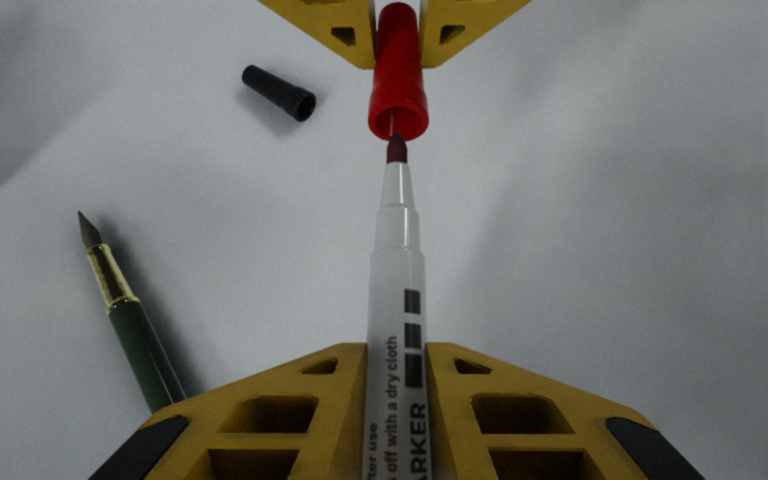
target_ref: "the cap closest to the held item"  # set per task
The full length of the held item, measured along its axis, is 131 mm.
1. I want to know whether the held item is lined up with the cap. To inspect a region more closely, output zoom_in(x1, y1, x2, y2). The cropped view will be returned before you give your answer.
zoom_in(310, 80, 490, 260)
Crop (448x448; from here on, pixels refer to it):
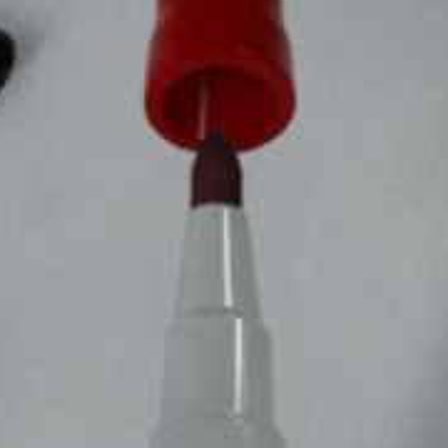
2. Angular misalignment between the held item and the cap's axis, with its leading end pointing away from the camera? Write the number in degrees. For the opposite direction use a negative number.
-6
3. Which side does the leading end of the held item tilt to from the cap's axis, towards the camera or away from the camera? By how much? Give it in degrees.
Towards, 6 deg
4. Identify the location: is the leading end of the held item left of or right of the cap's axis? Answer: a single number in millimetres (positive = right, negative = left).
-0.3
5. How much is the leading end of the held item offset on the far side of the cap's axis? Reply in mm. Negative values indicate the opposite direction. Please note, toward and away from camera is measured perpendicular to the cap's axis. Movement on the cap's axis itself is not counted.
-0.5
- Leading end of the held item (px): (216, 134)
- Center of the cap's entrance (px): (219, 108)
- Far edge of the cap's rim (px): (219, 145)
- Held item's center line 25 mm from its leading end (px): (216, 394)
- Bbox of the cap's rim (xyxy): [163, 69, 277, 145]
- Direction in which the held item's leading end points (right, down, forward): [0.01, -0.93, 0.37]
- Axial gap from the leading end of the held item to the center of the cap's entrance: 3.4 mm
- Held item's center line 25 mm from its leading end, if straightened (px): (216, 380)
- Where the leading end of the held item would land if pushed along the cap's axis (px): (216, 104)
